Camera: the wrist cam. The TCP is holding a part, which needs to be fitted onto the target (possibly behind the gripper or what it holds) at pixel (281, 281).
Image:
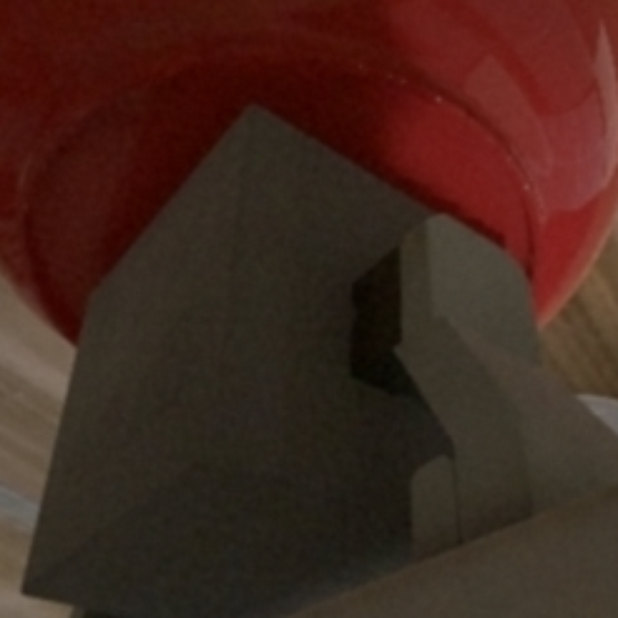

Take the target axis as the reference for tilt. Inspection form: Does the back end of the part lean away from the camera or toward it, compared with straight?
The back end leans 3.3° away from the camera.

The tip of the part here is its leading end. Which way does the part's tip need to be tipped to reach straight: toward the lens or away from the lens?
Away from the lens, by 3.3°.

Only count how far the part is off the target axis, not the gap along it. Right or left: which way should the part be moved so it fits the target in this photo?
left

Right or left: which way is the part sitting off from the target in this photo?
right

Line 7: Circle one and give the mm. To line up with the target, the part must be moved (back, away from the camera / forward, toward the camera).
Back, away from the camera, 3.3 mm
